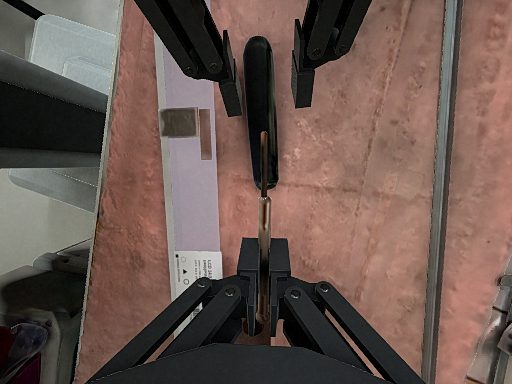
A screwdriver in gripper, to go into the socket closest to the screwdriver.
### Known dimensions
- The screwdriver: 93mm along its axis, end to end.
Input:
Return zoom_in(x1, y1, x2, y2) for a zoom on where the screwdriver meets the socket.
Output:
zoom_in(210, 260, 310, 360)
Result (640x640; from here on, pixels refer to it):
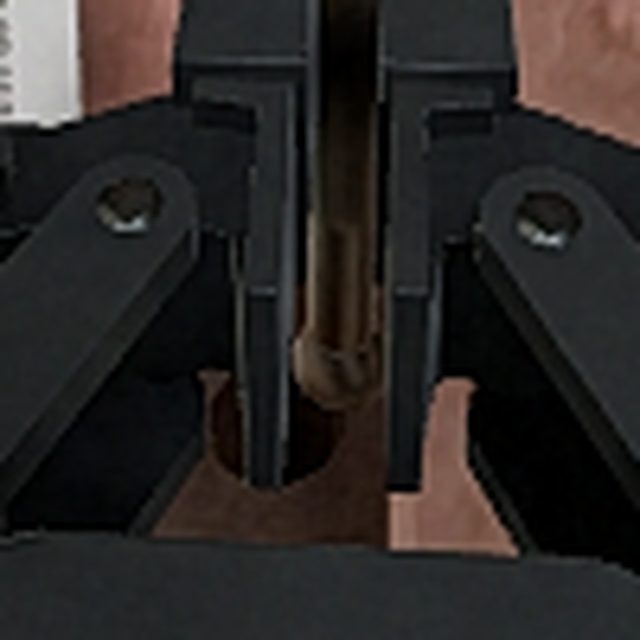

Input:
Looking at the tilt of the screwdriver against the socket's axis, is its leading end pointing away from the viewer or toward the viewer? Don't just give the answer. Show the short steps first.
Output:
Leading end at [343, 369]
30 mm back along its center line: [346, 85]
If it were straight, that would be at [316, 70]
The difference has a component of 17.1 px toward the viewer
At about 9.81 px/mm, that's 17.1 / 9.81 = 1.7 mm
Its back end leans asin(1.7 / 30) = 3° that way, so its leading end points away from the viewer
=> Away

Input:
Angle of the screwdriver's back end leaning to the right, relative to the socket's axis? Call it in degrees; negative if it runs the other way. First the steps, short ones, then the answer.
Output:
Leading end at [343, 369]
30 mm back along its center line: [346, 85]
If it were straight, that would be at [316, 70]
The difference has a component of 27.6 px to the right
At about 13.99 px/mm, that's 27.6 / 13.99 = 2.0 mm
Its back end leans asin(2.0 / 30) = 4° that way, so its leading end points to the left
=> 4

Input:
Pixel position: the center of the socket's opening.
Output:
[275, 419]

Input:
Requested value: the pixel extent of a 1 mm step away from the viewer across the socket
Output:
11.2

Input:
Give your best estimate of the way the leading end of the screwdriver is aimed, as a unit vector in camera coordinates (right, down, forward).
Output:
[0.01, 0.90, 0.43]

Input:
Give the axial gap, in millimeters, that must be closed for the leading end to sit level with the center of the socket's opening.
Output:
5.7 mm

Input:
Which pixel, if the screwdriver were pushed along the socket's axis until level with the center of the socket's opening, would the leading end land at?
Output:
[348, 420]
